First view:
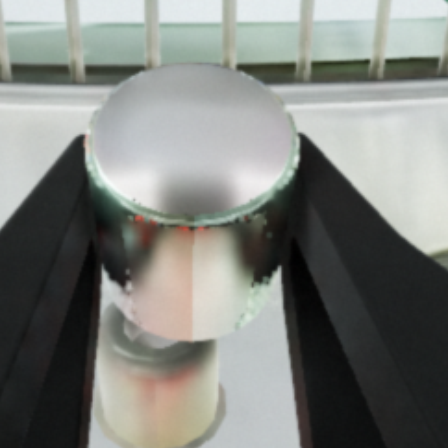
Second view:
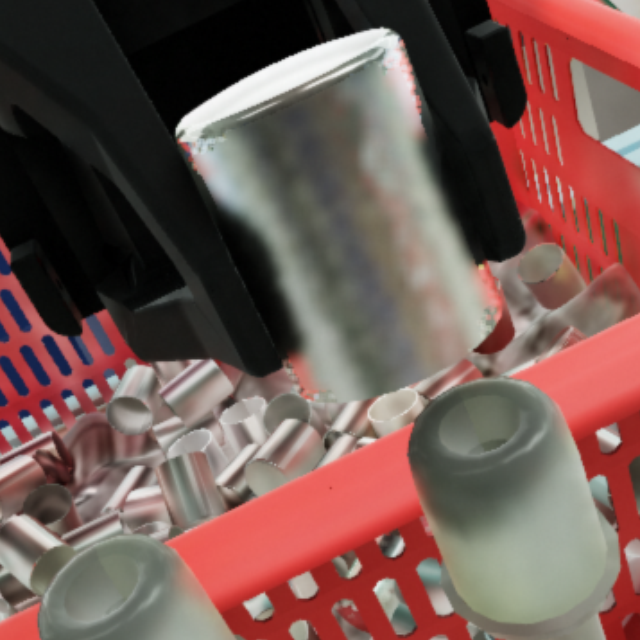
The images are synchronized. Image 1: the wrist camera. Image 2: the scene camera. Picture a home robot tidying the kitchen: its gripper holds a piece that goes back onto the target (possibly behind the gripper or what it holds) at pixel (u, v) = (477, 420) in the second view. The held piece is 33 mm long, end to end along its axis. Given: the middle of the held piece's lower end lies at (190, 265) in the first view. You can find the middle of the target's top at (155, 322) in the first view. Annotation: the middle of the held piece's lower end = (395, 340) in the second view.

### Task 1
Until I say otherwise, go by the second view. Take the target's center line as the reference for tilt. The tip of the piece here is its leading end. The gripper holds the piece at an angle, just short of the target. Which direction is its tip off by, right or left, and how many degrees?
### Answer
Right, 2 degrees
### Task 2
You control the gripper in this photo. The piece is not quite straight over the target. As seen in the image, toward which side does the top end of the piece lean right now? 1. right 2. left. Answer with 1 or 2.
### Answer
2
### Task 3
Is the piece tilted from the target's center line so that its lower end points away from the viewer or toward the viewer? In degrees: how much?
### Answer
Toward, 12 degrees
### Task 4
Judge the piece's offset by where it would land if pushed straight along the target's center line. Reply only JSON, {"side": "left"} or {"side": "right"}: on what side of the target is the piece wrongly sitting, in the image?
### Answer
{"side": "left"}
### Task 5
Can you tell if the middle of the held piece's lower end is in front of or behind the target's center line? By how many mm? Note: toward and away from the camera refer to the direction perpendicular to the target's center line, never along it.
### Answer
In front, 0.3 mm
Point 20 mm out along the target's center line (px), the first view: (151, 242)
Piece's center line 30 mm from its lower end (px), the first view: (192, 144)
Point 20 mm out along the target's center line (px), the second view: (430, 289)
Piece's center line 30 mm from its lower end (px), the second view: (289, 95)
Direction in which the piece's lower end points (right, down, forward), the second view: [0.40, 0.85, 0.34]
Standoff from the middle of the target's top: 15.5 mm
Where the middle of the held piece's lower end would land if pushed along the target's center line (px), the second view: (434, 437)
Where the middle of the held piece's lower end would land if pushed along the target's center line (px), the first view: (190, 324)
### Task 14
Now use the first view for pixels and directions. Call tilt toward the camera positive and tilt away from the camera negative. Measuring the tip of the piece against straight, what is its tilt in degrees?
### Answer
-12°
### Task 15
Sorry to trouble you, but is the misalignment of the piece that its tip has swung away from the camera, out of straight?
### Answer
Yes
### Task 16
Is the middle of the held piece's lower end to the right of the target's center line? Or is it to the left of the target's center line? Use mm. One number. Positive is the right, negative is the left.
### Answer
5.7
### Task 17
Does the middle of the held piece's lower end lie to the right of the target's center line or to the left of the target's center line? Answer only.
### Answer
Right
